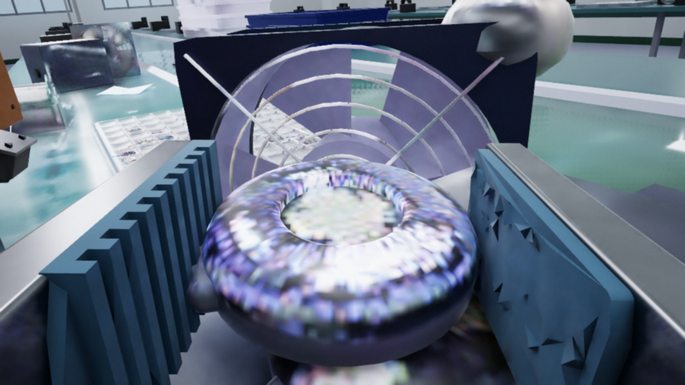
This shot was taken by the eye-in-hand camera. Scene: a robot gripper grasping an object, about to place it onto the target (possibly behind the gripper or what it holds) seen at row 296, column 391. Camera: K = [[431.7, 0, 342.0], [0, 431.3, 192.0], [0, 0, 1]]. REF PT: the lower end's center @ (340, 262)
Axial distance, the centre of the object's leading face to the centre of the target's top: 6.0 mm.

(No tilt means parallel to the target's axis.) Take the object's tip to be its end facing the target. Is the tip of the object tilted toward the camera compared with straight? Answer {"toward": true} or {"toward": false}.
{"toward": false}
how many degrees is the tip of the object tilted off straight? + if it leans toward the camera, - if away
-7°
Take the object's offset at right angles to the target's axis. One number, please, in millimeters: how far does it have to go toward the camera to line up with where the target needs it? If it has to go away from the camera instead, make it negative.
+2.3 mm
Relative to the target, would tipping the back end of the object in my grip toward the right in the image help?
No
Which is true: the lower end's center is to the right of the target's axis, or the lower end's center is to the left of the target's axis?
left
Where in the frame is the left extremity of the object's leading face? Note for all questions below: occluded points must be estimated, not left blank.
(213, 259)
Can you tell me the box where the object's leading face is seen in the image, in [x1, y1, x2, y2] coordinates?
[208, 195, 472, 374]
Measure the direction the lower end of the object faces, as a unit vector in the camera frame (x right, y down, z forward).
[-0.01, 0.86, 0.52]
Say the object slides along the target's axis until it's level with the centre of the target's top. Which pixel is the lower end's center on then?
(342, 290)
